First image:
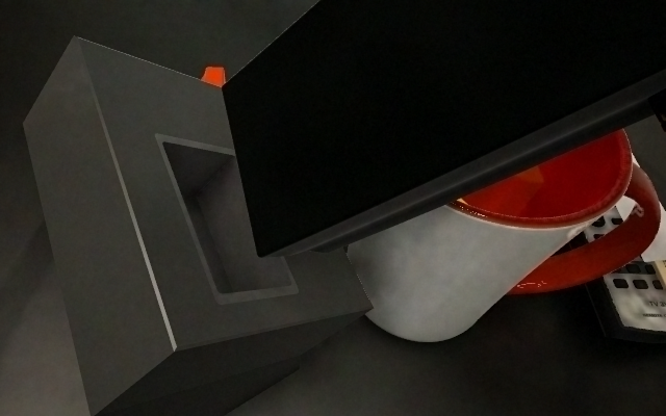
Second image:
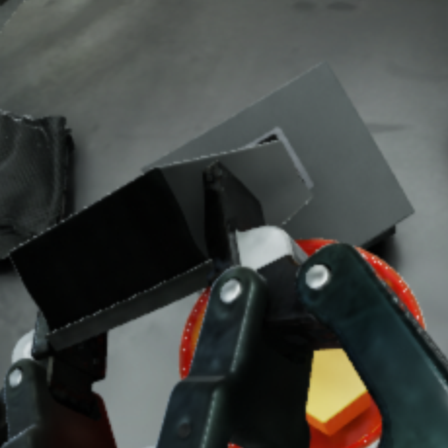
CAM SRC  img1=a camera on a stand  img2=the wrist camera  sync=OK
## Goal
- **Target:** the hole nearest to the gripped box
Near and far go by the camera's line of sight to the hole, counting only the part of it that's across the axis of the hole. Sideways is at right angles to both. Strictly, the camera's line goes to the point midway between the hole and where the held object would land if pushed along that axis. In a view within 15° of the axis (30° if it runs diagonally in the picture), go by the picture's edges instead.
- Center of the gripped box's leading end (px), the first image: [274, 173]
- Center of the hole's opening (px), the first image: [228, 214]
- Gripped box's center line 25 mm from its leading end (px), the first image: [335, 135]
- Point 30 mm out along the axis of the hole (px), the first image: [290, 154]
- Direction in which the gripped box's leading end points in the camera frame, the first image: [-0.72, 0.35, 0.60]
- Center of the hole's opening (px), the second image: [243, 187]
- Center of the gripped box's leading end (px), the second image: [247, 195]
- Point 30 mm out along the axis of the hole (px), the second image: [240, 193]
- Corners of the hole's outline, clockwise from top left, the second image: [179, 187], [275, 132], [307, 186], [210, 241]
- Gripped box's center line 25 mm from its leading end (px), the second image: [230, 204]
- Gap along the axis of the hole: 20.3 mm
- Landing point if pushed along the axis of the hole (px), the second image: [248, 191]
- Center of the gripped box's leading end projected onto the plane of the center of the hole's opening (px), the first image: [234, 211]
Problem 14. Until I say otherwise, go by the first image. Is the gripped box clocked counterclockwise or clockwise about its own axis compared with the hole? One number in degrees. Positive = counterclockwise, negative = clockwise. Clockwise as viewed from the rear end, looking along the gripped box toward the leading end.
-0.3
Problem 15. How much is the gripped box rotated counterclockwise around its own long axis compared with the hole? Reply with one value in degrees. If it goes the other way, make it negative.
-0.3
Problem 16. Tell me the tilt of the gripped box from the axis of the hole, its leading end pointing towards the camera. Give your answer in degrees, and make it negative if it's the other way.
-11.6
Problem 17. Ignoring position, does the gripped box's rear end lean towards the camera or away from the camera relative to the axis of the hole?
Towards
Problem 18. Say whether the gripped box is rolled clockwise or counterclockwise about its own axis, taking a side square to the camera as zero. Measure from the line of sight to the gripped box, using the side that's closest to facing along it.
Clockwise
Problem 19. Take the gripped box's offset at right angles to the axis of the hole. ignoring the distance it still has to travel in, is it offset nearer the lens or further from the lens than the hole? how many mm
further from the lens, 3.2 mm
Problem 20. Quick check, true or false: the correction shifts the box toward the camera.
True
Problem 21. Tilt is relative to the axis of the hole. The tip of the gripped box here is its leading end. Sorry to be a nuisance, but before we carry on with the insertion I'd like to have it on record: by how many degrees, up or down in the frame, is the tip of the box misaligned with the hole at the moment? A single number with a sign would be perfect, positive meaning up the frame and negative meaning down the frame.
+9.0°
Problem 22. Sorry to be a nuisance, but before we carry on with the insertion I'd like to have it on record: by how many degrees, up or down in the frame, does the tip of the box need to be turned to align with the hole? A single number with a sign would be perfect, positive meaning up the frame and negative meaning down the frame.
-9.0°
